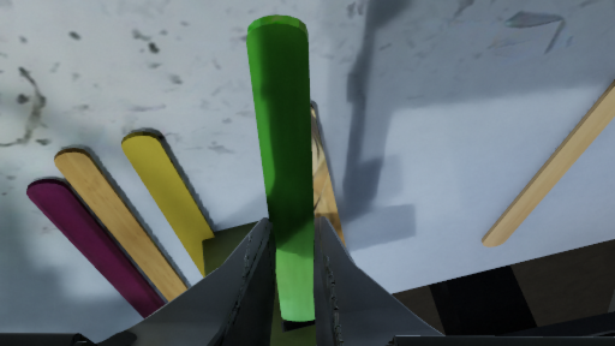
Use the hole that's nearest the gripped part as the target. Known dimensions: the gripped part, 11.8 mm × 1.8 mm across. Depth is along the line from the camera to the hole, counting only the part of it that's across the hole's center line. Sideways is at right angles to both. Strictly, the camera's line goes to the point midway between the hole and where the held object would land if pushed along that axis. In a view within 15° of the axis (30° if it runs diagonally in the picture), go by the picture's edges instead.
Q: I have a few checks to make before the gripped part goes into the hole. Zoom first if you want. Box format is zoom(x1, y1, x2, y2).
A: zoom(220, 216, 350, 346)
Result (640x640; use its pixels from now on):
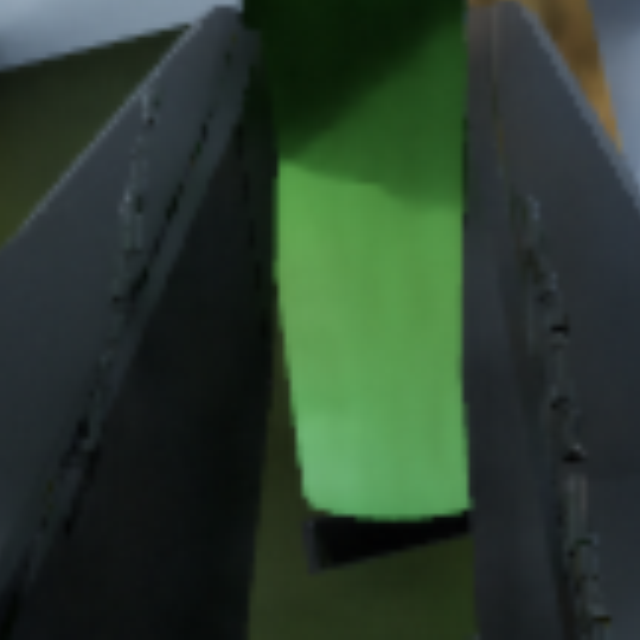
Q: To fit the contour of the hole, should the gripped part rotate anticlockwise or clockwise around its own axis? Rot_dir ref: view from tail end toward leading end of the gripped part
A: Anticlockwise
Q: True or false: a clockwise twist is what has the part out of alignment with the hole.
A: True
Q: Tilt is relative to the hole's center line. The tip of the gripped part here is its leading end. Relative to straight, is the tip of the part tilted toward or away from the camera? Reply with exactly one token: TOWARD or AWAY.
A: AWAY
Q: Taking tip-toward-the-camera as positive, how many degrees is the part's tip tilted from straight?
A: -7 degrees
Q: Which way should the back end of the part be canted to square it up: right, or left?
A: It should be canted left.
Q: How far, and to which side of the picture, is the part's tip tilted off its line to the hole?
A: 6° to the left
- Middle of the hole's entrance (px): (410, 521)
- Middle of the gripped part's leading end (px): (394, 505)
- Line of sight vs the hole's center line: 25°
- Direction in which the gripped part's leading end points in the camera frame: [0.01, 0.54, 0.84]
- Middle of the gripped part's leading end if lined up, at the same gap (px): (401, 500)
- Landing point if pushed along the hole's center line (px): (404, 527)
